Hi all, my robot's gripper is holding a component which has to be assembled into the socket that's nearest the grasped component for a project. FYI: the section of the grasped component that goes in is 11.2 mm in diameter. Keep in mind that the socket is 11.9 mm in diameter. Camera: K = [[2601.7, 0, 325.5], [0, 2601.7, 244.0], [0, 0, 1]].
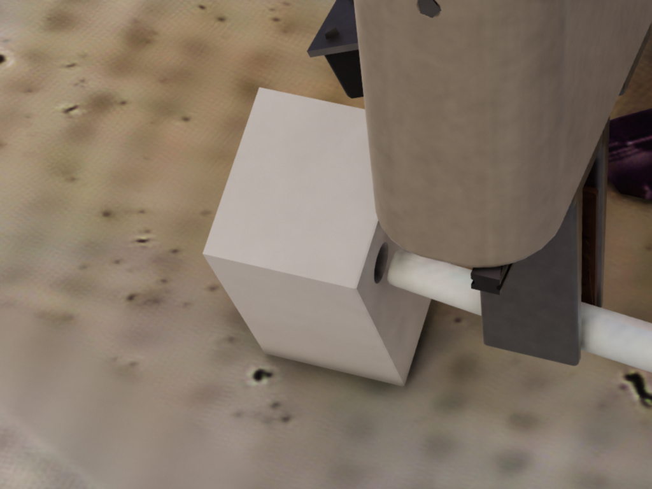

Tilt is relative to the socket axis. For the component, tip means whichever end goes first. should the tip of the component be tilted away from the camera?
yes

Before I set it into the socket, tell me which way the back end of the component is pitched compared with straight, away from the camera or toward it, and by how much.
Away from the camera by 5°

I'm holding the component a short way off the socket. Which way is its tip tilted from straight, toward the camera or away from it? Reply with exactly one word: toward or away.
toward

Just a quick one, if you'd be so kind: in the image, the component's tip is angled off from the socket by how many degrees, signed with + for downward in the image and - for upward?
-4°

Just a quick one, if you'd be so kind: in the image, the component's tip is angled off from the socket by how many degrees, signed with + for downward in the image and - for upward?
-4°
